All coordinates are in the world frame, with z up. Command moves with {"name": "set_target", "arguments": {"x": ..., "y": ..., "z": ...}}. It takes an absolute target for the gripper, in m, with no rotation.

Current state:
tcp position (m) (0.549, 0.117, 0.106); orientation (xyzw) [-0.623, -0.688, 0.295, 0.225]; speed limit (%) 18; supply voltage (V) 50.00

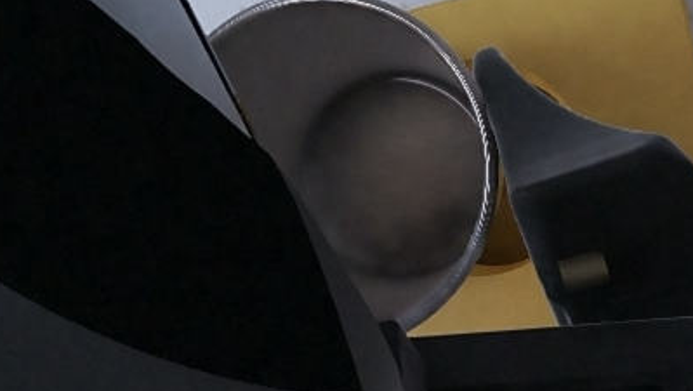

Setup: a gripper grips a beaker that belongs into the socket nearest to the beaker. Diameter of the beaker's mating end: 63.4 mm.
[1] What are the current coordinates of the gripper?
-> (0.549, 0.117, 0.106)
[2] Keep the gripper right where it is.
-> {"name": "set_target", "arguments": {"x": 0.549, "y": 0.117, "z": 0.106}}
